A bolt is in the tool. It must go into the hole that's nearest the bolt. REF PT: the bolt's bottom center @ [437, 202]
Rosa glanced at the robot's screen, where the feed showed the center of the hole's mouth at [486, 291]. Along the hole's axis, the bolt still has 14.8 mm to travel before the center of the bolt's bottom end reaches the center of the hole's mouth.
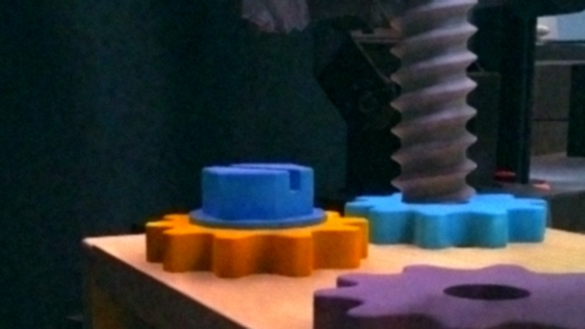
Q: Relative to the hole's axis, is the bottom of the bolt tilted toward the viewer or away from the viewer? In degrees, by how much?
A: 1 deg toward
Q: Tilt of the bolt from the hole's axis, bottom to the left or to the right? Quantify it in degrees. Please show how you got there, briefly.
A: Bottom at [437, 202]
20 mm back along its center line: [437, 69]
If it were straight, that would be at [441, 68]
The difference has a component of 4.0 px to the left
At about 6.9 px/mm, that's 4.0 / 6.9 = 0.6 mm
Its top leans asin(0.6 / 20) = 2° that way, so its bottom points to the right
=> 2 deg right
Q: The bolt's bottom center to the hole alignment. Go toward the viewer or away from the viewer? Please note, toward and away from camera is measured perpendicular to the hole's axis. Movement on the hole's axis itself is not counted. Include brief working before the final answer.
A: Bottom at [437, 202], hole at [486, 291]
Gap along the axis ≈ 14.8 mm
Pushed straight in, it lands at [434, 296]
Its miss has a component of 6.4 px toward the viewer
Scale that way ≈ 1.23 px/mm
Offset = 6.4 / 1.23 = 5.2 mm
=> away
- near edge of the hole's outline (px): [487, 300]
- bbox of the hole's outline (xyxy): [443, 283, 530, 300]
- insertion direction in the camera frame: [0.02, 0.98, 0.21]
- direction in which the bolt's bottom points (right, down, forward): [0.05, 0.98, 0.18]
